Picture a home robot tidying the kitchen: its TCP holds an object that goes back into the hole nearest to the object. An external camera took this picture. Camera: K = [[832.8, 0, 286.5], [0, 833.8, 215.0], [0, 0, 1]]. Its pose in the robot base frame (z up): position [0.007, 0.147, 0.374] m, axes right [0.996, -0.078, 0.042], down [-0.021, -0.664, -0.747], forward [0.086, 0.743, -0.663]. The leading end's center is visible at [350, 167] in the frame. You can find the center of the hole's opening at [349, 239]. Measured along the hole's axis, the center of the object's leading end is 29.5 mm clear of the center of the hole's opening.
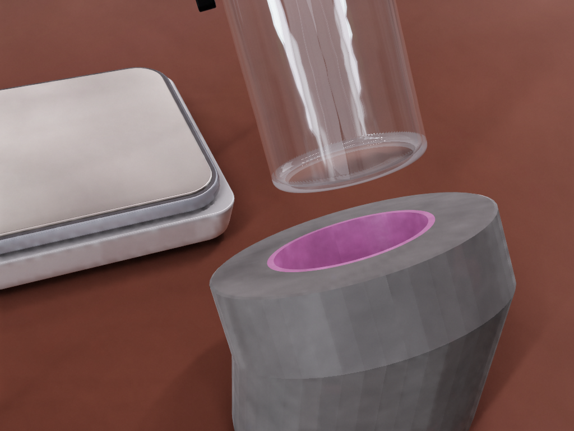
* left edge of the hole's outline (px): [273, 260]
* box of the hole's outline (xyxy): [273, 212, 428, 269]
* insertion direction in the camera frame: [0.28, 0.94, 0.20]
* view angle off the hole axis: 76°
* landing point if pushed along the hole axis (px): [368, 233]
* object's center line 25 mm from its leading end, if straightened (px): [334, 109]
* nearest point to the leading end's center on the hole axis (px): [331, 173]
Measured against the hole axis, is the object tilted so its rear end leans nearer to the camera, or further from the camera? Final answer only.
nearer
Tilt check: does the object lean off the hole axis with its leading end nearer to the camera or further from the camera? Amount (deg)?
further, 4°
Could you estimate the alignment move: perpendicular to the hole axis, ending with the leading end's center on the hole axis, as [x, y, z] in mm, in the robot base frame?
[-8.1, -1.5, -1.8]
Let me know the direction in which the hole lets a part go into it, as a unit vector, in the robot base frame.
[0.27, -0.50, -0.82]
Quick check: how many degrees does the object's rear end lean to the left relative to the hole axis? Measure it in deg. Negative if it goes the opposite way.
-1
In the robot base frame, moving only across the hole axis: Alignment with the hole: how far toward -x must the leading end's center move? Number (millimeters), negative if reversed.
8.1
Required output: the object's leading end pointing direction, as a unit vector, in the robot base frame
[0.26, -0.43, -0.86]
